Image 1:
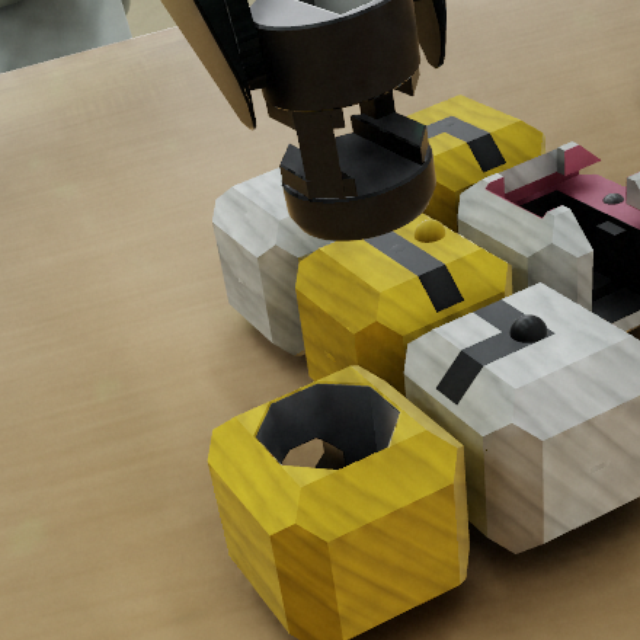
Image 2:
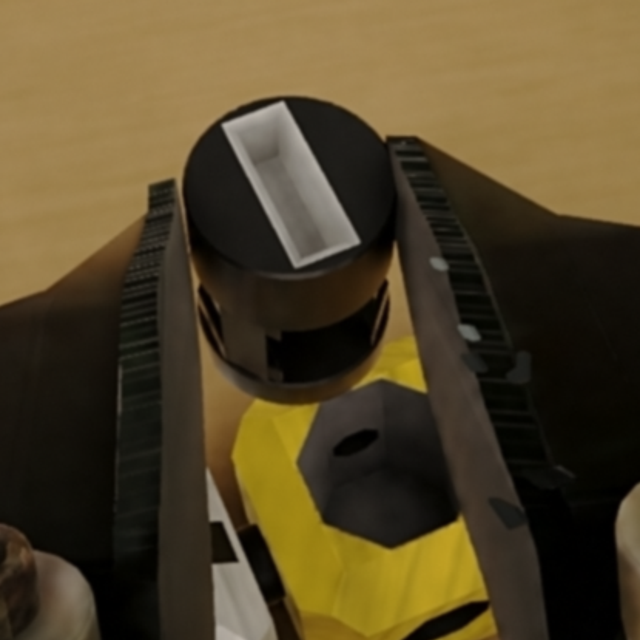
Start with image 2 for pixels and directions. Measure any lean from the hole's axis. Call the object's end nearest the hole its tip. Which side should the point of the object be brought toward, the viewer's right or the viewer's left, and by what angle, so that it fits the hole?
The viewer's right, 3.0°

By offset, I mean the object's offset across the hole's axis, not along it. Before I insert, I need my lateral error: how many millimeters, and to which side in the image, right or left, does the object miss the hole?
7.6 mm, left

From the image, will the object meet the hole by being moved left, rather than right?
No

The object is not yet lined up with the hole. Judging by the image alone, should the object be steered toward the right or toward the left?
Toward the right

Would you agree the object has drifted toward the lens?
No

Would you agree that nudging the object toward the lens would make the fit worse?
No
